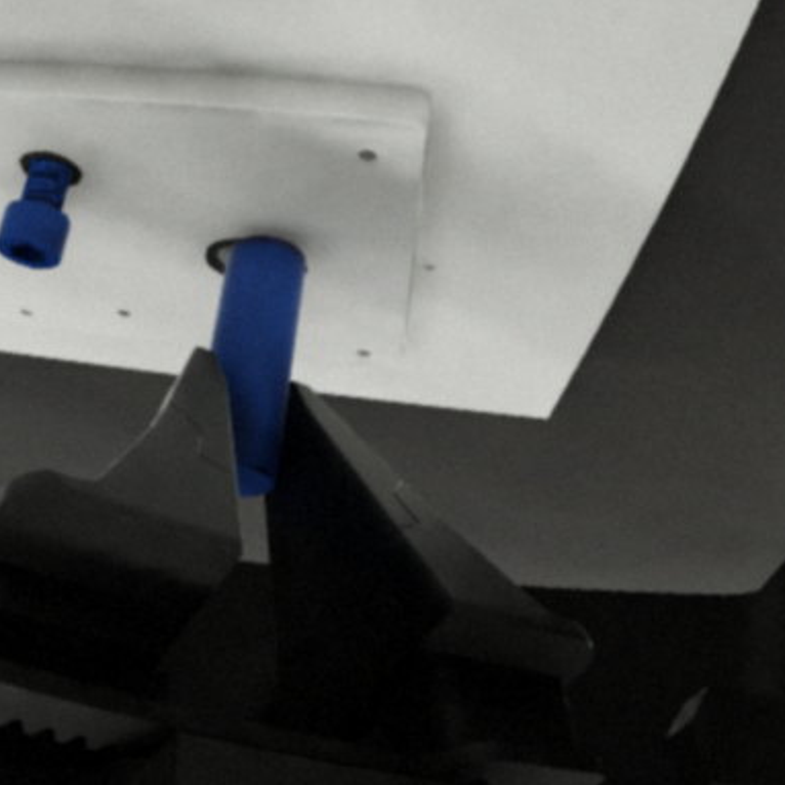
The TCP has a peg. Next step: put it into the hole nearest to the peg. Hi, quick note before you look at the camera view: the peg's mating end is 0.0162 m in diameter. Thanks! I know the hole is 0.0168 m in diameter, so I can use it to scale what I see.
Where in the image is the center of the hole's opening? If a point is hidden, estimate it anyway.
[255, 263]

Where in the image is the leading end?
[267, 257]

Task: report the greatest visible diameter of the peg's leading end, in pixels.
79

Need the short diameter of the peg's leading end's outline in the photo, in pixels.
46

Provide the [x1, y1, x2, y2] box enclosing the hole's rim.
[216, 244, 295, 280]

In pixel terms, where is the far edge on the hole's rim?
[253, 279]

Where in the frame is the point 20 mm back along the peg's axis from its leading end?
[253, 340]

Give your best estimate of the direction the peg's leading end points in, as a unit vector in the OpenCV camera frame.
[0.16, -0.82, 0.55]

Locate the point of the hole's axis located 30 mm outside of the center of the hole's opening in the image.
[231, 394]

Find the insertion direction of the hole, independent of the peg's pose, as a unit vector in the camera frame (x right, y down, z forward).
[0.17, -0.90, 0.40]

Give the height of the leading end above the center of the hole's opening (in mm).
2.3

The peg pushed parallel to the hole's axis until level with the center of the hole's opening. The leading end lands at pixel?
[269, 247]

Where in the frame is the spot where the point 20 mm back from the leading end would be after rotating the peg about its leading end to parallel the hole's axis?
[251, 347]

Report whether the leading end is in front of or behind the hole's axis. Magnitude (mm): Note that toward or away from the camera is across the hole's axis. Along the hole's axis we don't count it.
8.3 mm in front

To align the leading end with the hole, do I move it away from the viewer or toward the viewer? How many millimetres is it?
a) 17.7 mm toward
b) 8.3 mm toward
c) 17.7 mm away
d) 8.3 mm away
d

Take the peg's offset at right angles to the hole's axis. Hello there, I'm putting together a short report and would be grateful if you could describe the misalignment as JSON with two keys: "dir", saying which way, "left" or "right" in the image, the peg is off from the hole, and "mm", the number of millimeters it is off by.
{"dir": "right", "mm": 2.2}

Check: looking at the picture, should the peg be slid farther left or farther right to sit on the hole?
Farther left

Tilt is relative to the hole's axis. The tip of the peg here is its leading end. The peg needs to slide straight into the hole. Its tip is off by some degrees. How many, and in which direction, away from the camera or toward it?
9 degrees, away from the camera.

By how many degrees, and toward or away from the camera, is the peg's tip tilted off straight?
9 degrees, away from the camera.

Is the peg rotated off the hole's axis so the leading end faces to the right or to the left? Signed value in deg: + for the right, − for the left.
0
